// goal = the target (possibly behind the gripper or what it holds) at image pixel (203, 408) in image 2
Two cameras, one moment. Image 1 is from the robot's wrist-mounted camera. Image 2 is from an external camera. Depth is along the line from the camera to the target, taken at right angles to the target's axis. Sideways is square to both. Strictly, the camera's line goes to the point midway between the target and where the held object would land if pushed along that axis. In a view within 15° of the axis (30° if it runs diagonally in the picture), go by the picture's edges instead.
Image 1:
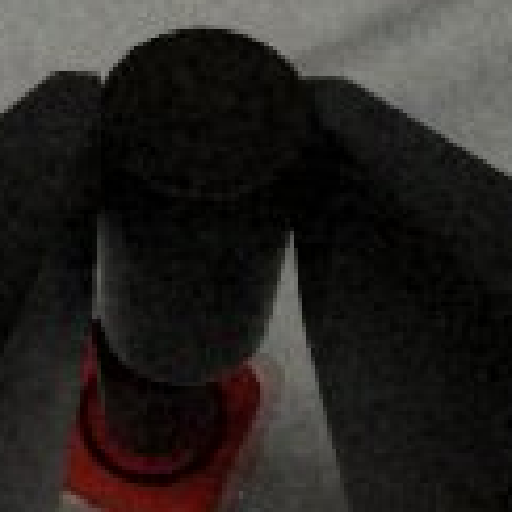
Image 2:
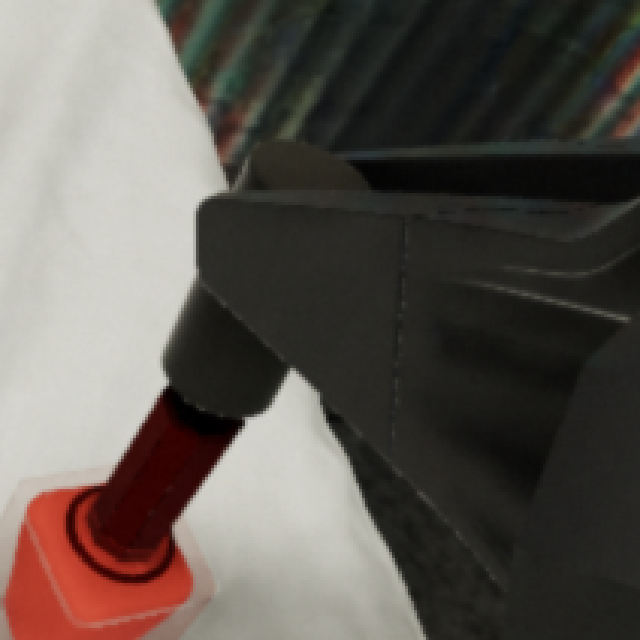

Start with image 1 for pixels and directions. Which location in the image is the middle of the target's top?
(153, 336)
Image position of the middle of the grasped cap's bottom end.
(185, 308)
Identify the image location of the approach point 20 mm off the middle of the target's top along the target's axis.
(154, 265)
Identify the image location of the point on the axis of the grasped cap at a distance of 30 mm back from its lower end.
(202, 141)
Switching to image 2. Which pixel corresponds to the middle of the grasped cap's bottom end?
(218, 375)
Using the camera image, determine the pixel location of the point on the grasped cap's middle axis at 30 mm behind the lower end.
(300, 205)
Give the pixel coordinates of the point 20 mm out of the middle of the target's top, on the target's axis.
(266, 314)
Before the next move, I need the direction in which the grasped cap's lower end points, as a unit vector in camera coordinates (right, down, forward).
[-0.36, 0.60, 0.71]
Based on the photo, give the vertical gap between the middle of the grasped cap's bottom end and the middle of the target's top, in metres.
0.004 m
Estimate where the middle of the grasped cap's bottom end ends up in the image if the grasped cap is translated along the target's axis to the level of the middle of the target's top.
(207, 391)
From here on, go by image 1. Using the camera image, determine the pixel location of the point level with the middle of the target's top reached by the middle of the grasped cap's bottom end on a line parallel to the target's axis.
(184, 320)
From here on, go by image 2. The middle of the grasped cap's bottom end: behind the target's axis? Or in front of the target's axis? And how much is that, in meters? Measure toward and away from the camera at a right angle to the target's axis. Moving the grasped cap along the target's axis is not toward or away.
Behind, 0.003 m
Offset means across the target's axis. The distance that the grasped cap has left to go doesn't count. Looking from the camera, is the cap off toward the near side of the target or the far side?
Far side
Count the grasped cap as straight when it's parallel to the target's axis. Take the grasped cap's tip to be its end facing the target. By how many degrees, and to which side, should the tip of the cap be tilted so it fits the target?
6° to the left
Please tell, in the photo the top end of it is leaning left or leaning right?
left
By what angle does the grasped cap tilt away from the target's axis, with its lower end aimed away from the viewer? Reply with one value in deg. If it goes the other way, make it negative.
-3
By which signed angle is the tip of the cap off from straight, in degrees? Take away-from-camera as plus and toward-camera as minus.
-3°
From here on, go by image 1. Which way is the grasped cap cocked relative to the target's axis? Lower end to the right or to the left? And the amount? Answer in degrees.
Left, 1°
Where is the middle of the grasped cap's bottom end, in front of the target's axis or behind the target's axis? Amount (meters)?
Behind, 0.002 m
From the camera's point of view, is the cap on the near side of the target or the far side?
The far side.
